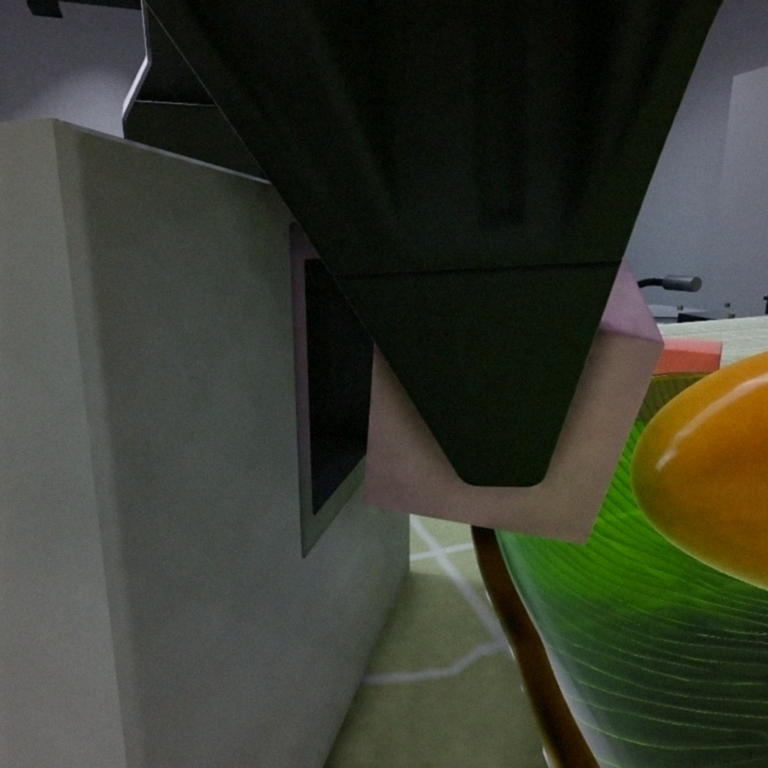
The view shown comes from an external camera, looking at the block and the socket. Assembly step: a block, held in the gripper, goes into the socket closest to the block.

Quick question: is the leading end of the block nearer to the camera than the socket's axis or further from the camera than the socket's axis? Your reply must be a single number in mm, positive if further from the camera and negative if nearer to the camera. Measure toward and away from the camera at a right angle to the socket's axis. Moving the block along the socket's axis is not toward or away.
-1

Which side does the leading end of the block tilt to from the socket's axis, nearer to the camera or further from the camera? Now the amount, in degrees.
Nearer, 8.7 deg

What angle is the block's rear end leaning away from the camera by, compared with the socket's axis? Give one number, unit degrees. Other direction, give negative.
8.7

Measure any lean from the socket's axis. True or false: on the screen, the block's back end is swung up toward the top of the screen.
False

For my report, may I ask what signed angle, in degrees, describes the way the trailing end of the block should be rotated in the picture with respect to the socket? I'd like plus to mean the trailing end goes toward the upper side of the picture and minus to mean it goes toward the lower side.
+6.4°

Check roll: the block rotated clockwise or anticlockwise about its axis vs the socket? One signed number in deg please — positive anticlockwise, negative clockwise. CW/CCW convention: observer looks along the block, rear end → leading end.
19.7

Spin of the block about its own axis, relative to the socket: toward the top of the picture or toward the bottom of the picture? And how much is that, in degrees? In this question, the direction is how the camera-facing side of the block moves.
Down, 19.7 deg

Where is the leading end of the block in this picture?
[384, 353]

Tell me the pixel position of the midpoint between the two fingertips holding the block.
[494, 419]

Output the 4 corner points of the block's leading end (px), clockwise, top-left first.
[409, 216], [392, 388], [357, 505], [372, 295]

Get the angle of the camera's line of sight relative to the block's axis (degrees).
83.6 deg

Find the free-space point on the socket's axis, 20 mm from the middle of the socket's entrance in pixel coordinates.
[472, 375]

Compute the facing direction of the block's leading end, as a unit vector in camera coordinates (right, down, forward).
[-0.98, -0.15, 0.10]

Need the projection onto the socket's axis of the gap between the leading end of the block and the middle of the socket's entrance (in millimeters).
6 mm

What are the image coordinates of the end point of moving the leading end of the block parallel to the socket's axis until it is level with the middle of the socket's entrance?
[348, 352]
